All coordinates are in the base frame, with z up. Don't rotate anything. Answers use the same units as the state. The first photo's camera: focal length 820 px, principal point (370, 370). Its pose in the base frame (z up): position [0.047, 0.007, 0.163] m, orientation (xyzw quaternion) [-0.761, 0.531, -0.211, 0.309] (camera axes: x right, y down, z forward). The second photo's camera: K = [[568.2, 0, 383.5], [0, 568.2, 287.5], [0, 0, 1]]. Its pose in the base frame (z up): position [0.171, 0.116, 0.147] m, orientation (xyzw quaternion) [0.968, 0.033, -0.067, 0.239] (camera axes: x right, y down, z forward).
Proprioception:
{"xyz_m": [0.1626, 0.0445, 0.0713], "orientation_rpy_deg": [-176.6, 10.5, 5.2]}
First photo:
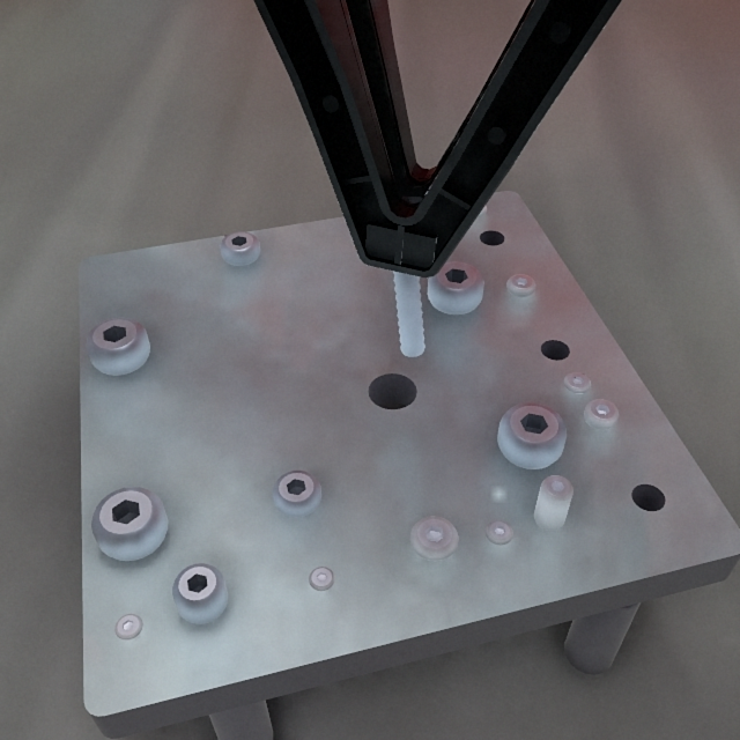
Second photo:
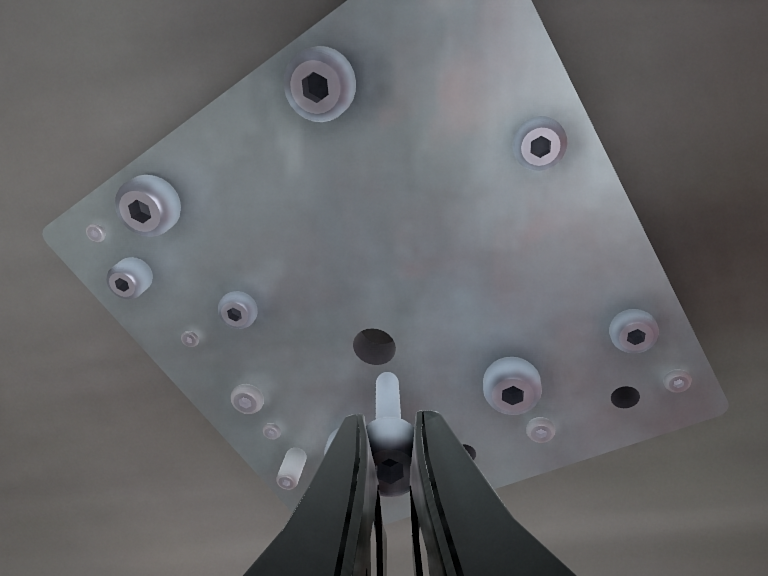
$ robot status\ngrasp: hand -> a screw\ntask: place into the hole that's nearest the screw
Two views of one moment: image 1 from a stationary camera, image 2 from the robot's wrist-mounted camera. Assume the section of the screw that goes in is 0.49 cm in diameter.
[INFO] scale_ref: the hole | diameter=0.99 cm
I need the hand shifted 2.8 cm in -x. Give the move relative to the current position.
[-0.0280, 0.0000, 0.0000]
